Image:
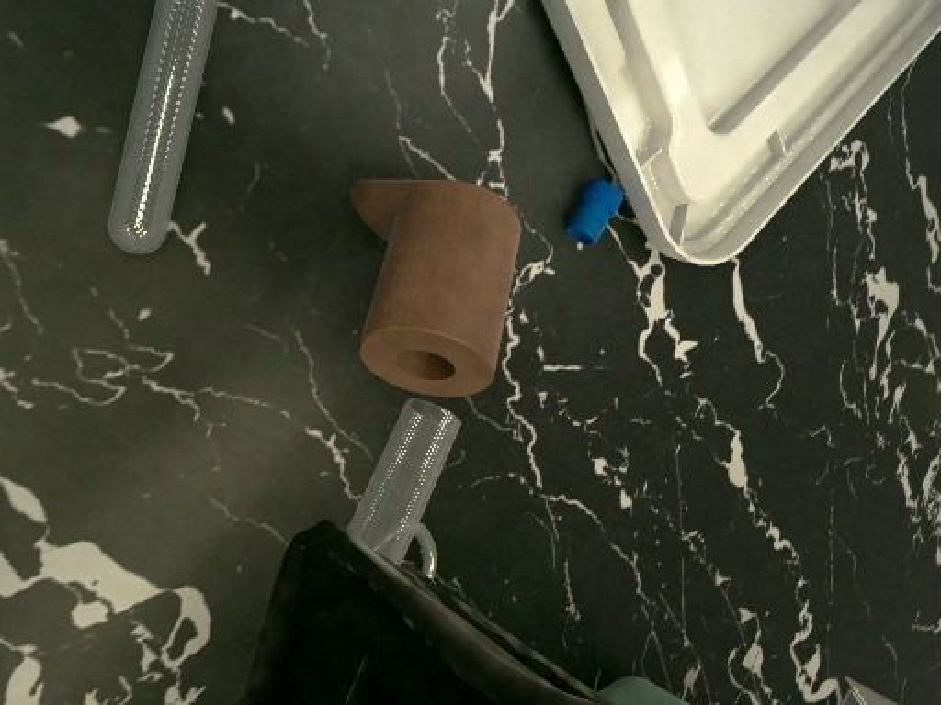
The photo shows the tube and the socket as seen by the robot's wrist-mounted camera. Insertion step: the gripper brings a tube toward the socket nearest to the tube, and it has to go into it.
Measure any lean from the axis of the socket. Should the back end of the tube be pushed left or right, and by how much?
Right, 11°

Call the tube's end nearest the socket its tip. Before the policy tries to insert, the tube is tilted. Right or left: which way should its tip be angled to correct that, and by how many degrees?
Left, 11 degrees

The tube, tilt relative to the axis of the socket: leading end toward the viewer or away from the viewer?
toward

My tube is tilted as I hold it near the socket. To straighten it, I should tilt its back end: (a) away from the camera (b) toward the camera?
b

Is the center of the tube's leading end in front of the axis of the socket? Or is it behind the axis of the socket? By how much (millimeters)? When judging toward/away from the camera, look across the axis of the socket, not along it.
2 mm in front
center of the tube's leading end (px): [433, 413]
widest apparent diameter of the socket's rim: 61 px
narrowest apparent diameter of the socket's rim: 27 px
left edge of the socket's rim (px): [396, 358]
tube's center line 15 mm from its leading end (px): [403, 479]
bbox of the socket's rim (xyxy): [396, 350, 455, 380]
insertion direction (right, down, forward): [0.18, -0.86, 0.48]

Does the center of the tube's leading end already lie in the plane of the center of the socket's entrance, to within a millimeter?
no
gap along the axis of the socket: 11 mm
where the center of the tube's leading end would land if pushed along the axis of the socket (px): [444, 365]
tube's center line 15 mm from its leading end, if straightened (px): [418, 482]
